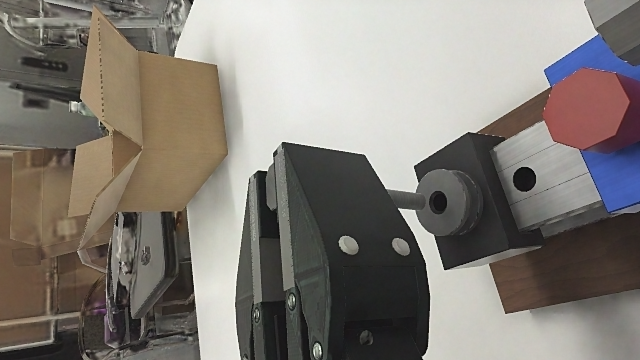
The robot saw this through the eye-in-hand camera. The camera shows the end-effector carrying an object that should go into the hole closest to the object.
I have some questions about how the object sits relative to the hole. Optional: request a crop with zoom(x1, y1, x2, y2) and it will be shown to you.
zoom(370, 150, 470, 250)
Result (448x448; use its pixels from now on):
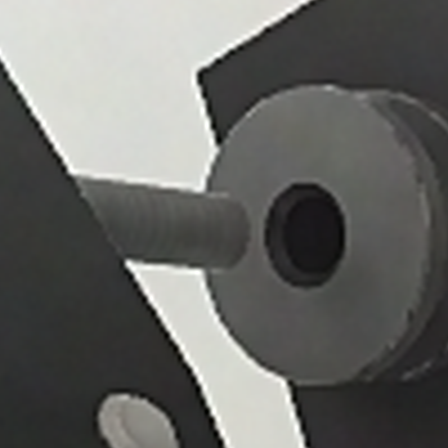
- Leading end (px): (231, 234)
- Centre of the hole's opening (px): (304, 235)
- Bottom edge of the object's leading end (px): (229, 272)
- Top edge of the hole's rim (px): (304, 189)
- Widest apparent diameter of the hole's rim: 90 px
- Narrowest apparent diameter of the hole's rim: 70 px
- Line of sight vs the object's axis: 48 deg
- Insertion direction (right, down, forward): [0.84, 0.03, 0.54]
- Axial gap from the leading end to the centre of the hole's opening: 8.6 mm
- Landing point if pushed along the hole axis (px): (308, 234)

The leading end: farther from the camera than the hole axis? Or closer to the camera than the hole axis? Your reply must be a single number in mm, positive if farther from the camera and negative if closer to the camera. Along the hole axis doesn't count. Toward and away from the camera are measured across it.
-0.3

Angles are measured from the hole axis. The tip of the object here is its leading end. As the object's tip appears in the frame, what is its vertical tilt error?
Tip tilted down
